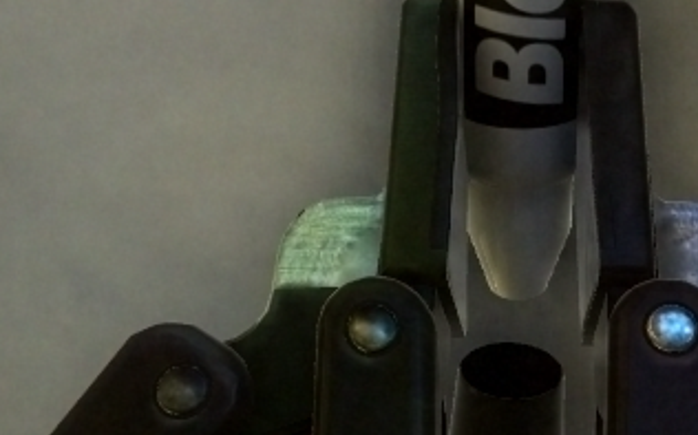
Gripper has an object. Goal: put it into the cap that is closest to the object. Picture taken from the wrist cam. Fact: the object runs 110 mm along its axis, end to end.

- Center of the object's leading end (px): [518, 284]
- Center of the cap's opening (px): [511, 369]
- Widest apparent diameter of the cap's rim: 100 px
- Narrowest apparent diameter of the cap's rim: 55 px
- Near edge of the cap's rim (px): [509, 398]
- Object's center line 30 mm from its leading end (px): [520, 85]
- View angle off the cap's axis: 57°
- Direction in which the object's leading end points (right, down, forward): [-0.02, 0.87, 0.49]
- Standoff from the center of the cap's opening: 1.45 cm
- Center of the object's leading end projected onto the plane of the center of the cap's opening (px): [511, 371]
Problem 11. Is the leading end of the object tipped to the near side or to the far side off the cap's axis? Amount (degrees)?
Far side, 3°
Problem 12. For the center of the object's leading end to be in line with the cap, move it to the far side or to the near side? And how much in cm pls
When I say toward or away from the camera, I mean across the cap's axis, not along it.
Far side, 0.04 cm
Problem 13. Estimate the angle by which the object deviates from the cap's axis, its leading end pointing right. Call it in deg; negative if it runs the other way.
3
